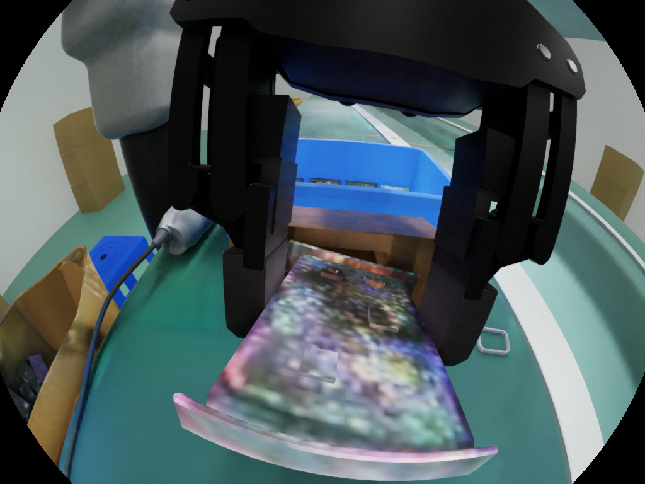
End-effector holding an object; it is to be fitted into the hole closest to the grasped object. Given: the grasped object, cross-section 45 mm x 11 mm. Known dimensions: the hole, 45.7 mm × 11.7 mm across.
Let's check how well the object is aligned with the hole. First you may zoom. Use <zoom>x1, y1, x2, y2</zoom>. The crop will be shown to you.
<zoom>190, 134, 540, 484</zoom>
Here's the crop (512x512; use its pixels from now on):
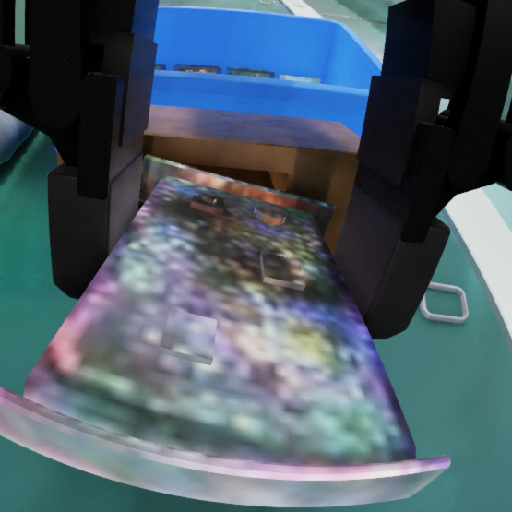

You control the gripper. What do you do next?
Swing the object's tail end 4 degrees to the far side, pivoting on its leading end. Roll it 10 degrees counterclockwise, as seen from its tail end. Shift the object 11 mm left. Then guide it straight in.

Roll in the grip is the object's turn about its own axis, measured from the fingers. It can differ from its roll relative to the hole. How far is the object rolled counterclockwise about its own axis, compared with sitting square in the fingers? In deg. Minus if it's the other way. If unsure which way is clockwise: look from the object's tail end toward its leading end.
-7
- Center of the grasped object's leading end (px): (236, 202)
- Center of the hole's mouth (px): (191, 187)
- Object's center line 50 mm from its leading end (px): (234, 374)
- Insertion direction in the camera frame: [0.10, -0.30, 0.95]
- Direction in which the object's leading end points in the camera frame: [0.11, -0.23, 0.97]
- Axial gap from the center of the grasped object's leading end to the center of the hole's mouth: 5 mm
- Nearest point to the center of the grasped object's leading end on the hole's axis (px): (188, 195)
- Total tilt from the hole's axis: 4 degrees
